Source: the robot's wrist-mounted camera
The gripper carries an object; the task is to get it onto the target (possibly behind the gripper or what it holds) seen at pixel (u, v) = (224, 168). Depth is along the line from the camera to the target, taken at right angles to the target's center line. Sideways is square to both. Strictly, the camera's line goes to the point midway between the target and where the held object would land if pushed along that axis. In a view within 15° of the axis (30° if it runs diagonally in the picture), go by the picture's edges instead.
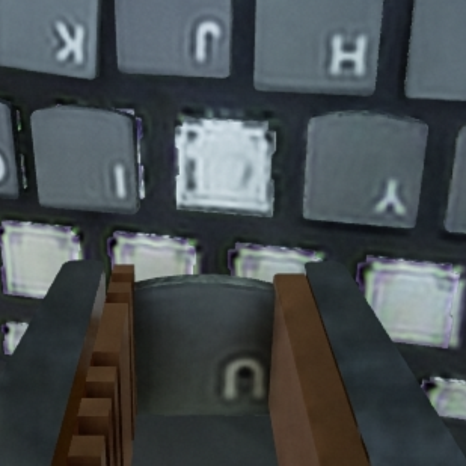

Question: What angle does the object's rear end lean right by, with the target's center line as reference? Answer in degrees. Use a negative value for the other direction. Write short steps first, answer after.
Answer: Leading end at [203, 342]
10 mm back along its center line: [205, 402]
If it were straight, that would be at [176, 399]
The difference has a component of 26.1 px right
At about 11.3 px/mm, that's 26.1 / 11.3 = 2.3 mm
Its rear end leans asin(2.3 / 10) = 13° that way, so its leading end points left
Final answer: 13
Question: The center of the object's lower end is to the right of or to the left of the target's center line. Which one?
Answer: Right
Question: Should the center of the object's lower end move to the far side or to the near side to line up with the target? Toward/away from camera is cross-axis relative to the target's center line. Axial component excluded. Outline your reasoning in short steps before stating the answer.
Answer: Leading end at [203, 342], target at [224, 168]
Gap along the axis ≈ 33.0 mm
Pushed straight on, it lands at [259, 224]
Its miss has a component of 29.9 px to the far side
Scale that way ≈ 6.65 px/mm
Offset = 29.9 / 6.65 = 4.5 mm
Final answer: Near side
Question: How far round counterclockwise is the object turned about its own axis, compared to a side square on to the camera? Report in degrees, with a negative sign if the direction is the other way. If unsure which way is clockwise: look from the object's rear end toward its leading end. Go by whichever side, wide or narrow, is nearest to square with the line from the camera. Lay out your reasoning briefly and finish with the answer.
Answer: Across its leading end, its midline runs from [127, 341] to [278, 342]
Square to the camera, that would run from [127, 344] to [279, 339]
So it's rolled about 3° clockwise
Final answer: -3
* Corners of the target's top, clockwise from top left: [175, 118], [275, 124], [271, 218], [176, 209]
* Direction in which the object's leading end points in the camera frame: [-0.02, -0.41, 0.91]
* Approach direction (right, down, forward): [0.24, -0.39, 0.89]
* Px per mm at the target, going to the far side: 6.8
